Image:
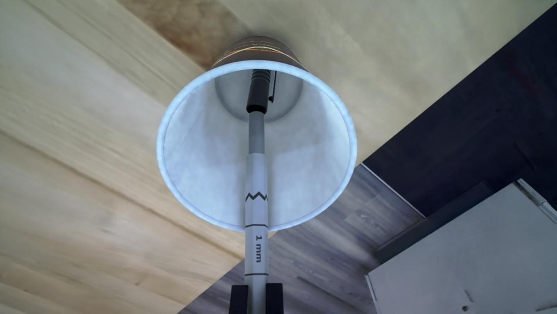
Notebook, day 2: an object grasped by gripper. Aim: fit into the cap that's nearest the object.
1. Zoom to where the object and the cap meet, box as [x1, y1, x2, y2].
[200, 80, 300, 180]
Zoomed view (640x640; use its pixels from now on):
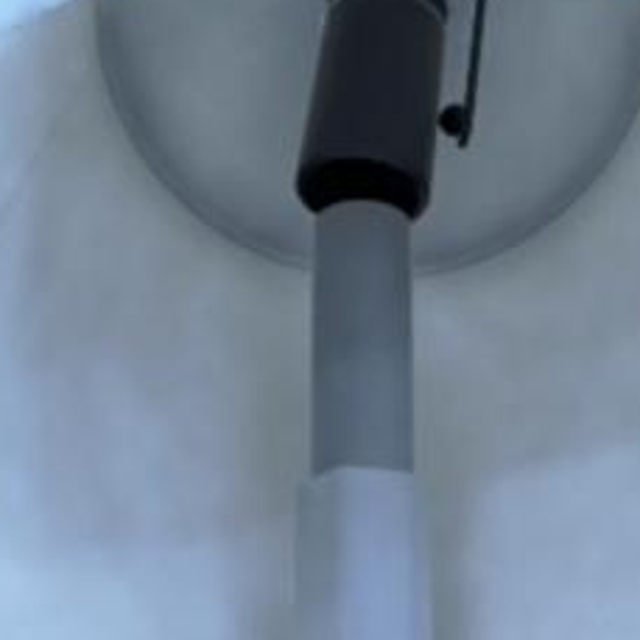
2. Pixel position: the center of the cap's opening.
[362, 195]
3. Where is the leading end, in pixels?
[362, 227]
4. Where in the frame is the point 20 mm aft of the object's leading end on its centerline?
[362, 423]
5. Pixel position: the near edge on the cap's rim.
[366, 163]
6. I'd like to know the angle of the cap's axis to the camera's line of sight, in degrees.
57
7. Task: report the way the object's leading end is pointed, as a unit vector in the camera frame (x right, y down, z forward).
[-0.03, -0.90, 0.43]
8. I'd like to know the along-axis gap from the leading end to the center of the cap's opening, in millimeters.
3.1
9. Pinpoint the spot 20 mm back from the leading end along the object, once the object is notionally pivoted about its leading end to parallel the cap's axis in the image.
[335, 422]
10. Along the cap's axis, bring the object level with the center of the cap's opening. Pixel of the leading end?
[365, 199]
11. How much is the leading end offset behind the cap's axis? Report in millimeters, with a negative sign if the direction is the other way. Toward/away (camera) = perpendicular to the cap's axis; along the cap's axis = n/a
0.5
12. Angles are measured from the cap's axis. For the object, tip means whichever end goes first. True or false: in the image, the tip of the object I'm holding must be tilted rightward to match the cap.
True
